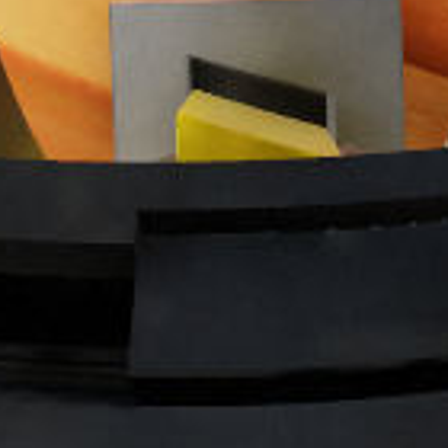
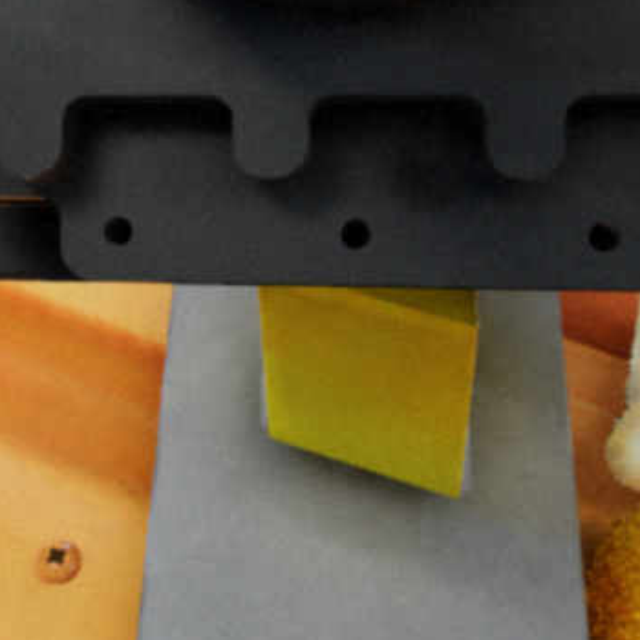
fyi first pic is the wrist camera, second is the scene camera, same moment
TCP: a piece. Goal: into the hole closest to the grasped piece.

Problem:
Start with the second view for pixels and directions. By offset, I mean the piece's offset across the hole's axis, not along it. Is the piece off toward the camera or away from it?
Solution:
toward

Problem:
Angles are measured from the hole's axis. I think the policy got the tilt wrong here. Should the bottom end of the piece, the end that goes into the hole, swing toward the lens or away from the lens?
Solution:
away

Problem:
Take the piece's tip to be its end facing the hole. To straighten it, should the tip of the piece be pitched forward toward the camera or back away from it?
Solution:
The tip should be pitched back away from the camera.
